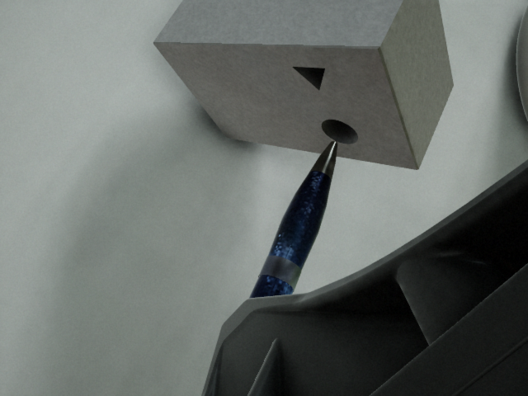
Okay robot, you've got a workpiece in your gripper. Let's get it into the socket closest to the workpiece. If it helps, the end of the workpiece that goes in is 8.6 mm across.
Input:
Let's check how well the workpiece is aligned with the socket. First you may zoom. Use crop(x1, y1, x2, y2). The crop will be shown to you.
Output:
crop(250, 110, 380, 240)
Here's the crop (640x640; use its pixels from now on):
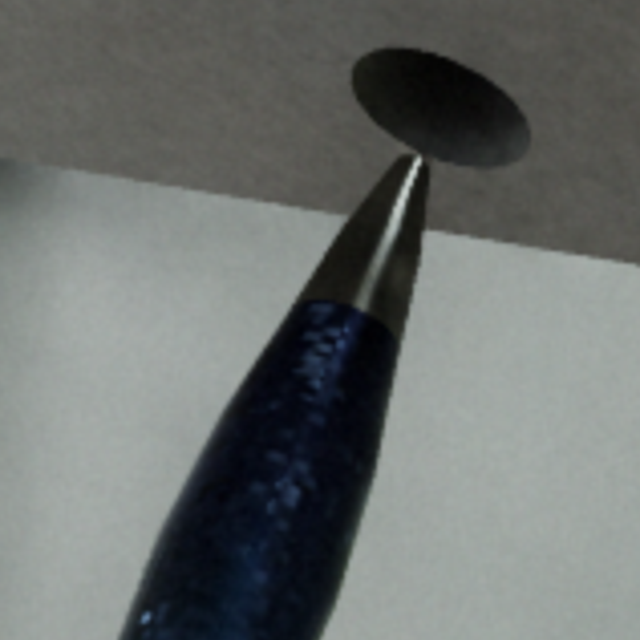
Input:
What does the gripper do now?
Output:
Tilt the workpiece's rear end 3 degrees left and 7 degrees farther from the camera, pivoting on its leading end. Then guide it straight in.
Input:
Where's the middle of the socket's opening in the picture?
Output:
[439, 109]
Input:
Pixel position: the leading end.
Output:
[413, 166]
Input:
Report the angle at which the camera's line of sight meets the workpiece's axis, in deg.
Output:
54
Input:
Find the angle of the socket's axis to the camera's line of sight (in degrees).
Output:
60
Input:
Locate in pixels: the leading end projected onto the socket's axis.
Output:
[412, 163]
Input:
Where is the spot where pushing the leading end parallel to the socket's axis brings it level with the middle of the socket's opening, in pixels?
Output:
[439, 112]
